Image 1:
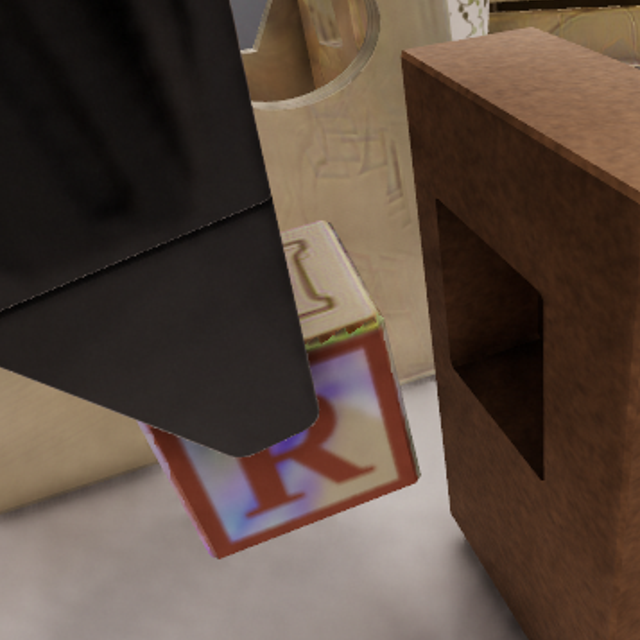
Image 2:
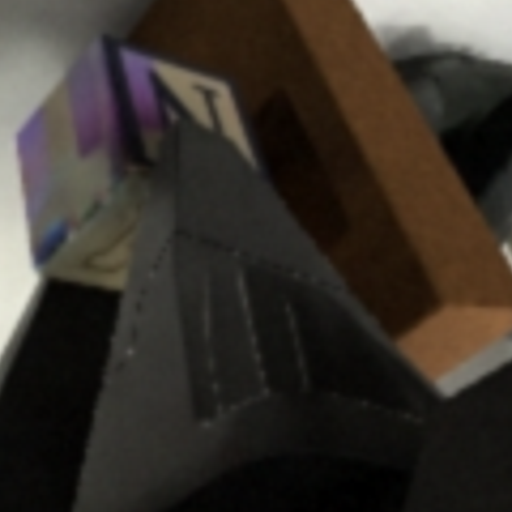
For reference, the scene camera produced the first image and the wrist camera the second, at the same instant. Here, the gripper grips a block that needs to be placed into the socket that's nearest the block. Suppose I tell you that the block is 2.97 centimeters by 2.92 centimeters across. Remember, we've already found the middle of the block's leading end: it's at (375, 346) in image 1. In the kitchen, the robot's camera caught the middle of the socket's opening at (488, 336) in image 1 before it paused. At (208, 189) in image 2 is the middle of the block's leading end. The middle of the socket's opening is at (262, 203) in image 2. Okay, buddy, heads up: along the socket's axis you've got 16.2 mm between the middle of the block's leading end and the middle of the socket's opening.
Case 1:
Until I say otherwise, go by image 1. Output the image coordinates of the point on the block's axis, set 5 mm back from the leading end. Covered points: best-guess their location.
(342, 358)
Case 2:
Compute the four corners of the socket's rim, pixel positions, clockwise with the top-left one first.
(435, 196), (543, 294), (544, 484), (450, 365)
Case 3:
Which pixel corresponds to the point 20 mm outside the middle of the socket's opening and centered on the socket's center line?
(361, 378)
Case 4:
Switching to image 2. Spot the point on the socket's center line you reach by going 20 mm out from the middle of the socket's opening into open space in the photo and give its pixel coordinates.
(176, 192)
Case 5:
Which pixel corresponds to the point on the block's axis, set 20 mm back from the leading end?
(116, 164)
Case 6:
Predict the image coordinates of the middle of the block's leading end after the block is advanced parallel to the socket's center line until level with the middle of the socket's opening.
(277, 198)
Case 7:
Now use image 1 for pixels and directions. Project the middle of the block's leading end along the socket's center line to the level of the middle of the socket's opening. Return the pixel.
(476, 315)
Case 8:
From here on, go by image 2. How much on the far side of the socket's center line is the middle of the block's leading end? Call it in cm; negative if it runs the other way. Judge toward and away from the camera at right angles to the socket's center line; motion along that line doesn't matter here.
-0.40
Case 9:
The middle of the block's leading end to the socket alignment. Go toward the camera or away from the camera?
away
